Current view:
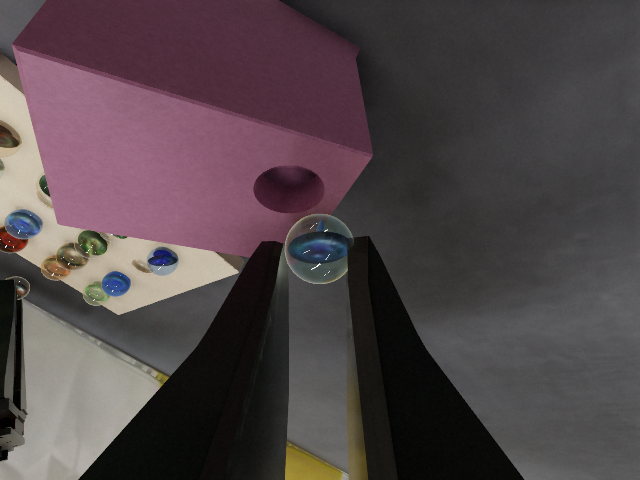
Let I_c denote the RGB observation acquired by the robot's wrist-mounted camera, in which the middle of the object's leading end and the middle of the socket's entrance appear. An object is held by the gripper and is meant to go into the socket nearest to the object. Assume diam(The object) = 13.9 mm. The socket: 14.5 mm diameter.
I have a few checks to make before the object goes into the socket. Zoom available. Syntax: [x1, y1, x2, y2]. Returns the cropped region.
[190, 90, 400, 300]
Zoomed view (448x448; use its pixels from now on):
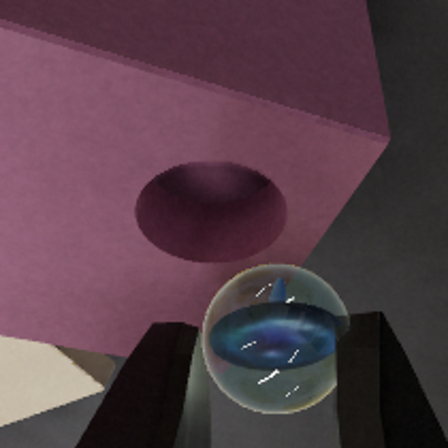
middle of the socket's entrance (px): [212, 216]
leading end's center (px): [273, 277]
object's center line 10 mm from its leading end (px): [278, 367]
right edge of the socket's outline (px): [287, 214]
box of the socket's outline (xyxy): [135, 161, 287, 263]
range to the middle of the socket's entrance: 7.6 cm
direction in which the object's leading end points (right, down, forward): [-0.06, -0.85, 0.53]
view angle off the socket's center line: 48.4 degrees
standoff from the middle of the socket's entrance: 4 mm
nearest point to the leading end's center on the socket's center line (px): [212, 251]
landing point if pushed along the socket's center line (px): [271, 242]
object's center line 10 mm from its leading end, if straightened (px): [277, 365]
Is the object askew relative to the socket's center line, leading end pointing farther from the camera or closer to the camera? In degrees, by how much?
2.2 degrees closer
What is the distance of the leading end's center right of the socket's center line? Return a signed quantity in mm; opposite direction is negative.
+6
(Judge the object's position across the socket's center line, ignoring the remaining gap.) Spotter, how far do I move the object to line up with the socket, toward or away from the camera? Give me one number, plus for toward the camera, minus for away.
+4 mm
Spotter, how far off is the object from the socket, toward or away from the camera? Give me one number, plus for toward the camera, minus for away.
-4 mm
